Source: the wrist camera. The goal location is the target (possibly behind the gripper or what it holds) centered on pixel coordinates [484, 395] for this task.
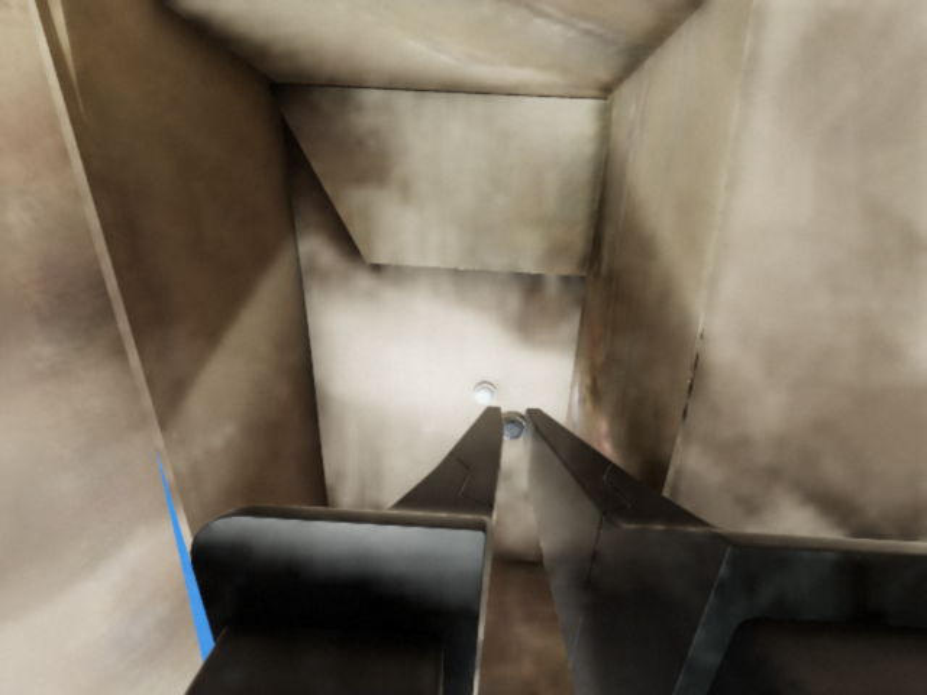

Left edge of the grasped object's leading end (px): (496, 423)
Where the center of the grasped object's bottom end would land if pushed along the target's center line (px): (502, 382)
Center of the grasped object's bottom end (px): (511, 422)
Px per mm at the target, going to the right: 2.6
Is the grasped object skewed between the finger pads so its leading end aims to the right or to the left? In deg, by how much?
Unclear from this view: probably between 9 degrees left and 19 degrees right. A closer look or another angle would help.
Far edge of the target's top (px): (486, 405)
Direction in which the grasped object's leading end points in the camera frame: [0.04, -0.42, 0.91]
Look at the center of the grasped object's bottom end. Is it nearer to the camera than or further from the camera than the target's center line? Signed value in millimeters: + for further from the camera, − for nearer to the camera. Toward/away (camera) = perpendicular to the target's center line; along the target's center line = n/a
-4.1
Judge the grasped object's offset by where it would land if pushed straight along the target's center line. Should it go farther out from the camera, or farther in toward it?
Farther out from the camera, 4.1 mm.
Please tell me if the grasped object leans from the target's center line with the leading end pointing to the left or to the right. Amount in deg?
Can't tell exactly from this view: somewhere between 12 degrees left and 20 degrees right. A closer look or another angle would help.
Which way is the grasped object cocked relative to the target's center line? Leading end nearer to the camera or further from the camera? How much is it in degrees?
Unclear from this view: probably between 18 degrees nearer and 15 degrees further. I'd look again from closer, or from another side.
